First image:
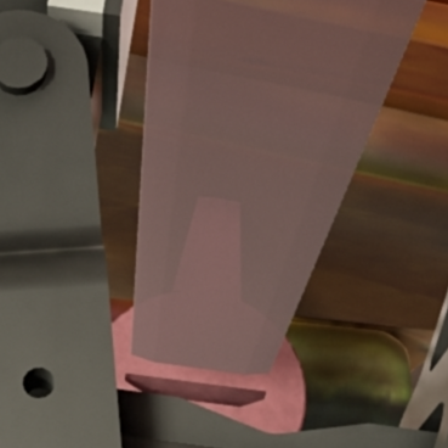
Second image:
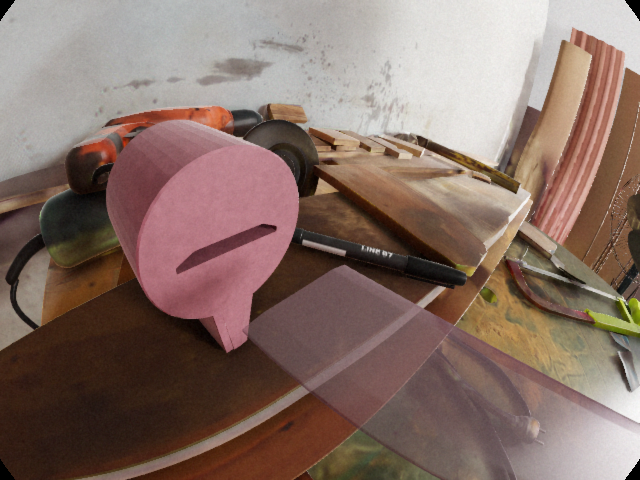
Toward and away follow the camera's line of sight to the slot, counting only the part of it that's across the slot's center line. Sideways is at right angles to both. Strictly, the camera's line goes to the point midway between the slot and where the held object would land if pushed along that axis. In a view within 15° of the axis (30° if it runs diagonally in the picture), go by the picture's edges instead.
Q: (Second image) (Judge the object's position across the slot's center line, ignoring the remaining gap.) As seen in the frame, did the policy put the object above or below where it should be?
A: Above
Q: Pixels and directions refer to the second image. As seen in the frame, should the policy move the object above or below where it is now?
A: Below
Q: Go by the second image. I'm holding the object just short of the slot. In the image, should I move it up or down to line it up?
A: down
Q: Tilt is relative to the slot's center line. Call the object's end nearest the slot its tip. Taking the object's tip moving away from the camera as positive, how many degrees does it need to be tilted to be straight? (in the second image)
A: -5°
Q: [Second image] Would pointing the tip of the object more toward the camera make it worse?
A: No
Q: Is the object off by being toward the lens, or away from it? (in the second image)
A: Toward the lens, 2.8 mm.
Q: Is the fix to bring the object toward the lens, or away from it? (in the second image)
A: Away from the lens, 2.8 mm.
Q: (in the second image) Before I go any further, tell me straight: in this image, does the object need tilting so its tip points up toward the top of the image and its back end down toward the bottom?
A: Yes
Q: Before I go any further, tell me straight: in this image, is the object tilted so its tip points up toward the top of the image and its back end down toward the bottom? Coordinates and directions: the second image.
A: No
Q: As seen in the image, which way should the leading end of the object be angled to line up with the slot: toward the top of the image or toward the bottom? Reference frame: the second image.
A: top
